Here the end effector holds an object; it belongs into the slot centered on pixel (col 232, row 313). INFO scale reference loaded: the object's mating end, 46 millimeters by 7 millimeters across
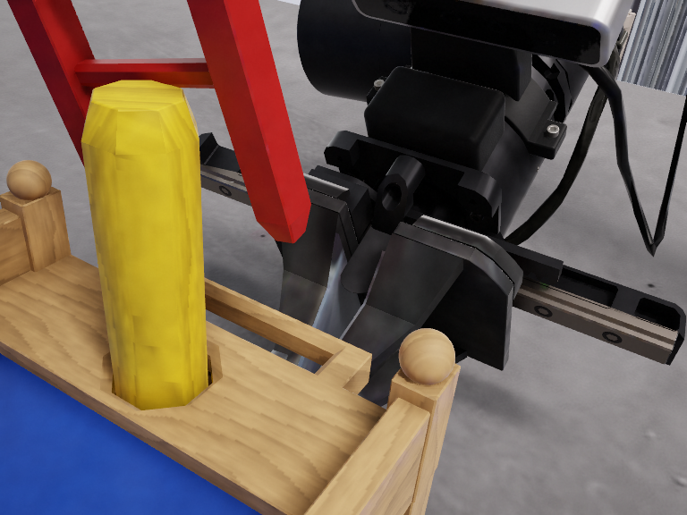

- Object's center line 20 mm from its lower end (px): [168, 124]
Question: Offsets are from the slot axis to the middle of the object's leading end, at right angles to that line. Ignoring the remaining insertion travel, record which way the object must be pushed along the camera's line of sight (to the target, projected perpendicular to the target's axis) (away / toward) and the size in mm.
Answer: Away, 6.6 mm
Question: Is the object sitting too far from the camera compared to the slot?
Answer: No
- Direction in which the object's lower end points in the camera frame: [0.19, 0.81, 0.55]
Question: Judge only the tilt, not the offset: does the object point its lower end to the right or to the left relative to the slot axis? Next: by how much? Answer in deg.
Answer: 16 deg right
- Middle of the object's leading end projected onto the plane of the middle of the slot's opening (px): [208, 334]
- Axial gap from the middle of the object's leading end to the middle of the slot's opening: 26.3 mm
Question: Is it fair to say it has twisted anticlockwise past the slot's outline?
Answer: Yes
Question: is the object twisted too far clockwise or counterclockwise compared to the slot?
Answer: counterclockwise
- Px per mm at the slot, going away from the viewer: 2.8
